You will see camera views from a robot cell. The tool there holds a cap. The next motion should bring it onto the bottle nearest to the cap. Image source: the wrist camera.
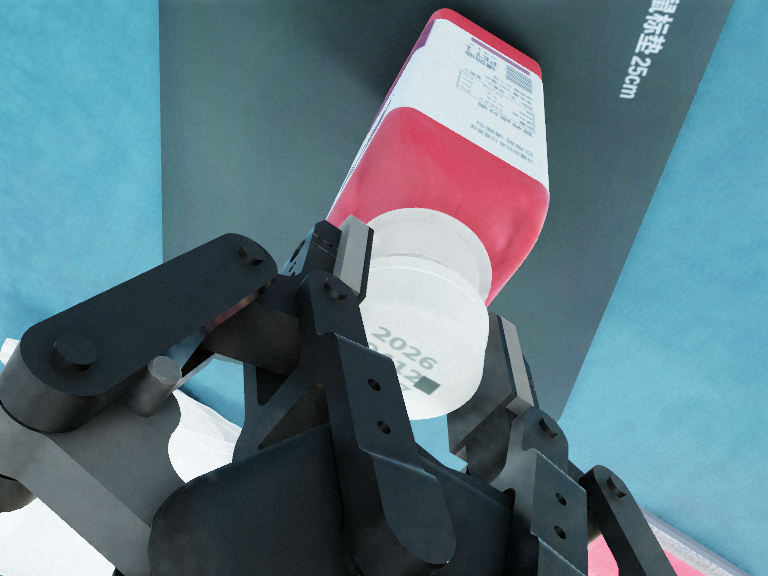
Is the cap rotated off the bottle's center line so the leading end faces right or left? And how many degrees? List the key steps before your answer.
Leading end at (408, 318)
10 mm back along its center line: (402, 346)
If it were straight, that would be at (403, 342)
The difference has a component of 0.1 px left
At about 4.15 px/mm, that's 0.1 / 4.15 = 0.0 mm
Its rear end leans asin(0.0 / 10) = 0° that way
Answer: 0°

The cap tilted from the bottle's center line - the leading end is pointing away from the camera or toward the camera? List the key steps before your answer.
If it were straight, the cap would be seen about 37° from end-on
It's seen about 44° from end-on
Its rear end leans 44 - 37 = 7° away from the camera, so its leading end points toward the camera
Answer: toward

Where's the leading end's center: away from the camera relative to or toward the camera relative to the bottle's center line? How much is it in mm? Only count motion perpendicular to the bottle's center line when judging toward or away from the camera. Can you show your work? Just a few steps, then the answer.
Leading end at (408, 318), bottle at (409, 310)
Gap along the axis ≈ 3.5 mm
Pushed straight on, it lands at (410, 310)
Its miss has a component of 0.4 px away from the camera
Scale that way ≈ 3.17 px/mm
Offset = 0.4 / 3.17 = 0.1 mm
Answer: 0.1 mm away
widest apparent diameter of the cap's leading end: 160 px
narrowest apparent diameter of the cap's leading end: 116 px
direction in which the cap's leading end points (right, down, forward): [0.18, -0.64, 0.75]
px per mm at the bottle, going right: 3.9
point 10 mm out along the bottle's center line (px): (404, 333)
